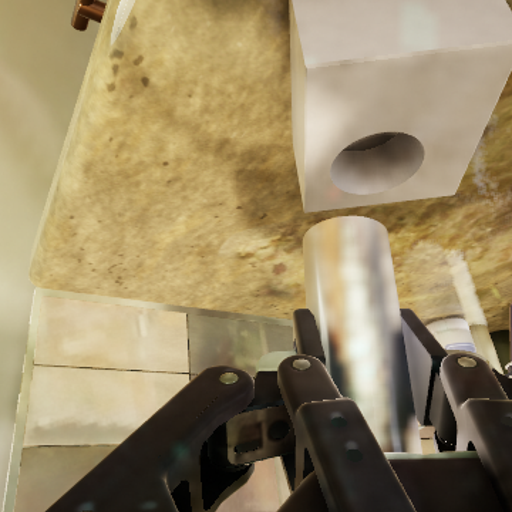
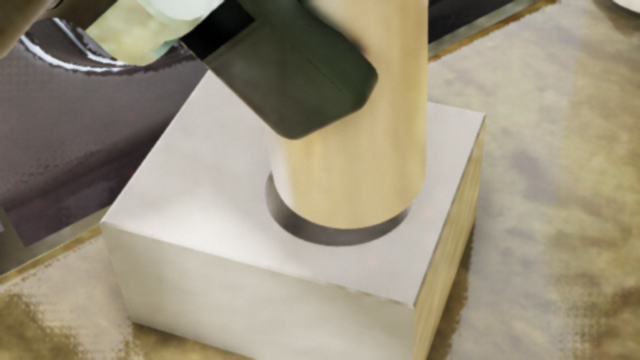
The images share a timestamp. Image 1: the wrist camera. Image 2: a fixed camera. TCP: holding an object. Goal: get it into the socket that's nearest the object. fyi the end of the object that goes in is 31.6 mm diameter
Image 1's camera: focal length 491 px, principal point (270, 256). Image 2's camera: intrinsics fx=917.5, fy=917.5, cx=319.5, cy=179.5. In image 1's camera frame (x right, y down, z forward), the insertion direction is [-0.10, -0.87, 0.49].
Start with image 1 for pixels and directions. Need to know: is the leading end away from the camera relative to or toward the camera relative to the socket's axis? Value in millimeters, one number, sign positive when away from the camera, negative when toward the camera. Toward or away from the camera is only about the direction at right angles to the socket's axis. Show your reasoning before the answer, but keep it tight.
Image 1: leading end at (344, 237), socket at (376, 165)
Image 2: leading end at (349, 169), socket at (339, 188)
Let g be the gap along the axis, d the offset away from image 1's camera, and s the offset to the right in image 1
s ≈ -17.7 mm
In image 1 it looks 22.0 mm out along the axis: 0.8 g + 0.6 d + 0.03 s = 22.0
In image 2 it looks 2.2 mm across the axis (right is positive): 0.99 d + 0.15 s = 2.2
Solving: g = 24.5 mm, d = 4.9 mm
Answer: 4.9
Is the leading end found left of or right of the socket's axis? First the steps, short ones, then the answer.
Leading end at (344, 237), socket at (376, 165)
Gap along the axis ≈ 24.7 mm
Pushed straight in, it lands at (333, 184)
Its miss has a component of 46.6 px left
Scale that way ≈ 2.64 px/mm
Offset = 46.6 / 2.64 = 17.7 mm
Answer: left
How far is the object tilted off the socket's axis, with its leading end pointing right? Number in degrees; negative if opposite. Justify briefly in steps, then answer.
Leading end at (344, 237)
50 mm back along its center line: (358, 371)
If it were straight, that would be at (372, 370)
The difference has a component of 13.6 px left
At about 3.13 px/mm, that's 13.6 / 3.13 = 4.3 mm
Its tail end leans asin(4.3 / 50) = 5° that way, so its leading end points right
Answer: 5
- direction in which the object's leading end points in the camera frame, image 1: [-0.02, -0.88, 0.48]
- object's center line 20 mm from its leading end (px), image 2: (344, 100)
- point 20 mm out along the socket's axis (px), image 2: (337, 126)
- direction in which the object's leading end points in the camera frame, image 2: [0.07, 0.63, 0.77]
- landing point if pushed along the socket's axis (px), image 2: (351, 246)
